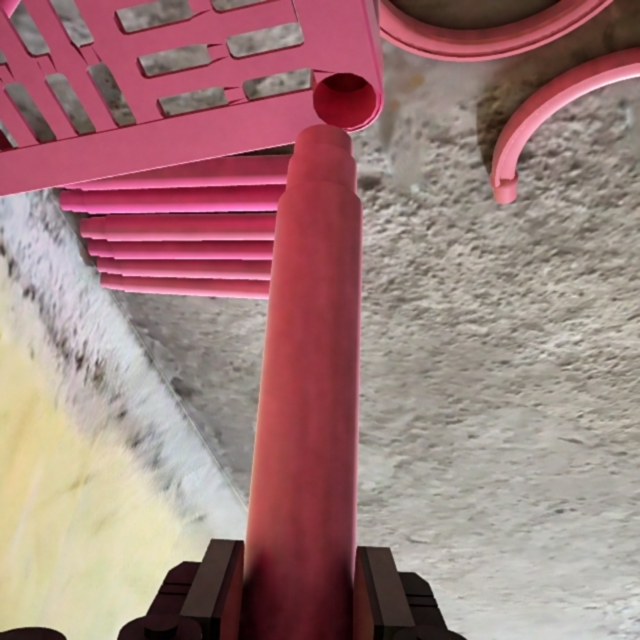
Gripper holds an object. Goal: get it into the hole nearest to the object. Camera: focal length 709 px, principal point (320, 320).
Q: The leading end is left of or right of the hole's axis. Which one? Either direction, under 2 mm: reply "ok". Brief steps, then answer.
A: Leading end at (324, 145), hole at (344, 101)
Gap along the axis ≈ 28.5 mm
Pushed straight in, it lands at (327, 92)
Its miss has a component of 17.5 px left
Scale that way ≈ 3.0 px/mm
Offset = 17.5 / 3.0 = 5.8 mm
So: left

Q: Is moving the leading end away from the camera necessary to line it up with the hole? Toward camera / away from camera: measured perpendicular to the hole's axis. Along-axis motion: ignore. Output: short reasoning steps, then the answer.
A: Leading end at (324, 145), hole at (344, 101)
Gap along the axis ≈ 28.5 mm
Pushed straight in, it lands at (327, 92)
Its miss has a component of 7.4 px toward the camera
Scale that way ≈ 2.64 px/mm
Offset = 7.4 / 2.64 = 2.8 mm
So: yes

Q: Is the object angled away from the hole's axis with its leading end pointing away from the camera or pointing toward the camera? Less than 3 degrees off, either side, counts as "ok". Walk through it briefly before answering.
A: If it were straight, the object would be seen about 37° from end-on
It's seen about 47° from end-on
Its tail end leans 47 - 37 = 10° away from the camera, so its leading end points toward the camera
So: toward

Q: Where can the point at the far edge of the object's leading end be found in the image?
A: (323, 165)

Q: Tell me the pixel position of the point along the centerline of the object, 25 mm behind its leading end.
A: (320, 210)

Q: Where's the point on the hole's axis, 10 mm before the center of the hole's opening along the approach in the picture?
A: (343, 118)

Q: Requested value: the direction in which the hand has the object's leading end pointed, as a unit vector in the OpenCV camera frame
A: [0.05, -0.87, 0.49]

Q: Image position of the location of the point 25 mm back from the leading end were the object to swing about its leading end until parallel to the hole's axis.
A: (320, 199)
